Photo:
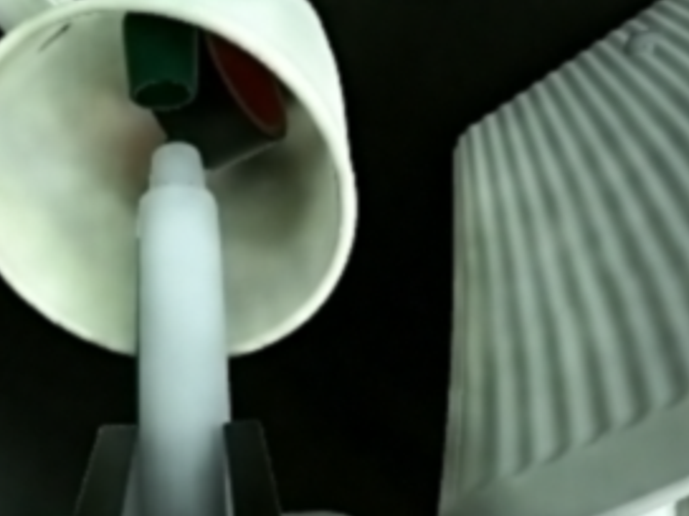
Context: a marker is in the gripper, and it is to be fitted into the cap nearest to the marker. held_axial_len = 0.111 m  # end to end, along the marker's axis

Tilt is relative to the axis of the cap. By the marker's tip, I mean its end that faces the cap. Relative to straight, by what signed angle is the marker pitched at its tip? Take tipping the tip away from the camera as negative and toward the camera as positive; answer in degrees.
-17°
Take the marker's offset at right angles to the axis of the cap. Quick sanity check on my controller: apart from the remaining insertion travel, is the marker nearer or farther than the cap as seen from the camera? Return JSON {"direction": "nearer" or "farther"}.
{"direction": "farther"}
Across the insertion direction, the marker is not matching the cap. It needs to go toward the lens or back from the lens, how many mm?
Toward the lens, 4 mm.
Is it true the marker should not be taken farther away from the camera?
Yes
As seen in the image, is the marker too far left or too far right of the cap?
Too far right
